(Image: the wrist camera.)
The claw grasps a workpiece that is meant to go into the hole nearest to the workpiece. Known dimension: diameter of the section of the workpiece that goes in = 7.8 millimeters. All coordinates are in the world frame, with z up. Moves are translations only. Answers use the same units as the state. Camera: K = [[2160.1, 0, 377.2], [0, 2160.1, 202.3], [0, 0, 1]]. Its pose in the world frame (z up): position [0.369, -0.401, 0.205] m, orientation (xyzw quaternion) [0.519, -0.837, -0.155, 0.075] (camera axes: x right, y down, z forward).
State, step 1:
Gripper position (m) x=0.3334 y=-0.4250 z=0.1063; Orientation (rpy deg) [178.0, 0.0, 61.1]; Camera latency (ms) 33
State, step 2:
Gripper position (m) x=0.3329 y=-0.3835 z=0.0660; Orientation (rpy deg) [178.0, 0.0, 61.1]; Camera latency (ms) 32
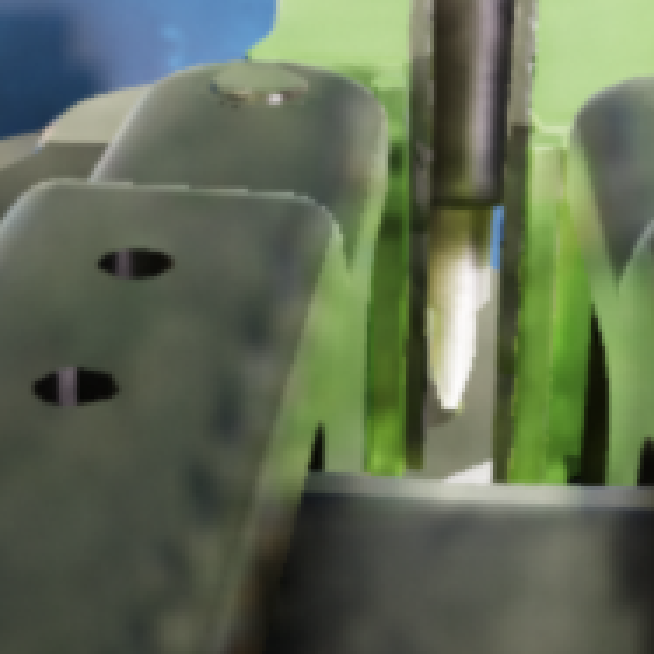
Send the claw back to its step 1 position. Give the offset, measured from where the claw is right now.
x=0.0005 y=-0.0415 z=0.0403

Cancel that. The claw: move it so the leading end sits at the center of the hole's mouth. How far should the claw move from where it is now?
x=-0.0026 y=0.0055 z=-0.0109
